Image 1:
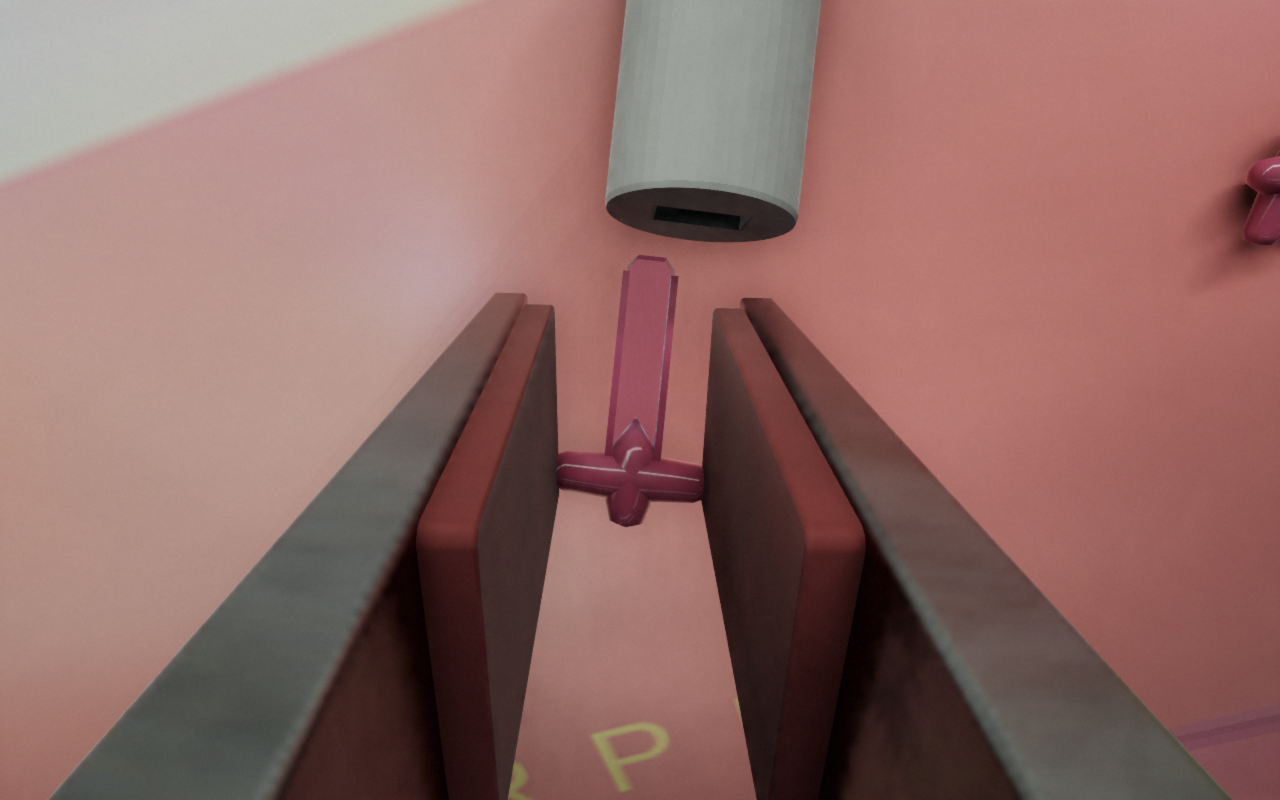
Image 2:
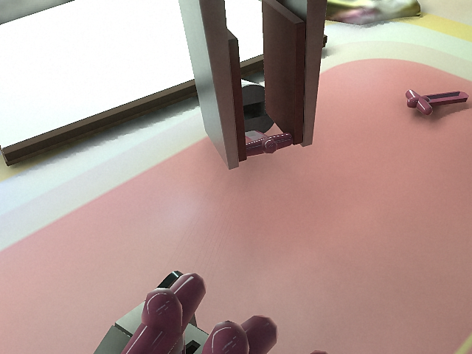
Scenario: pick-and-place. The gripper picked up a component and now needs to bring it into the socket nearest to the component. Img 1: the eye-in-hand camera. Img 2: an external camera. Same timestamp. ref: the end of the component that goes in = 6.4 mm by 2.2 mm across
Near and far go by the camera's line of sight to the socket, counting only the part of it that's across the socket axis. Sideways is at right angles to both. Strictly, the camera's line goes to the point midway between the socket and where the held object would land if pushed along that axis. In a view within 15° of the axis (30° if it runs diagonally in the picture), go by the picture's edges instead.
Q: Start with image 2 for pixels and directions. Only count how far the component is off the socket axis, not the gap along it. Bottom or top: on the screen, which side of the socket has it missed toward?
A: bottom

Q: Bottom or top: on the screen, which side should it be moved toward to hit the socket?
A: top

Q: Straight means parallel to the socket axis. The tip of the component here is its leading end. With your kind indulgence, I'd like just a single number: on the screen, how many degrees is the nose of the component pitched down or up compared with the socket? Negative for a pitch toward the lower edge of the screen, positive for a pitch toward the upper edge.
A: -2°

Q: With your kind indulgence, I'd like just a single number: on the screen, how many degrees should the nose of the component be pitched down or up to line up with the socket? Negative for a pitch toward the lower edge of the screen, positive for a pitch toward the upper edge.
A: +2°
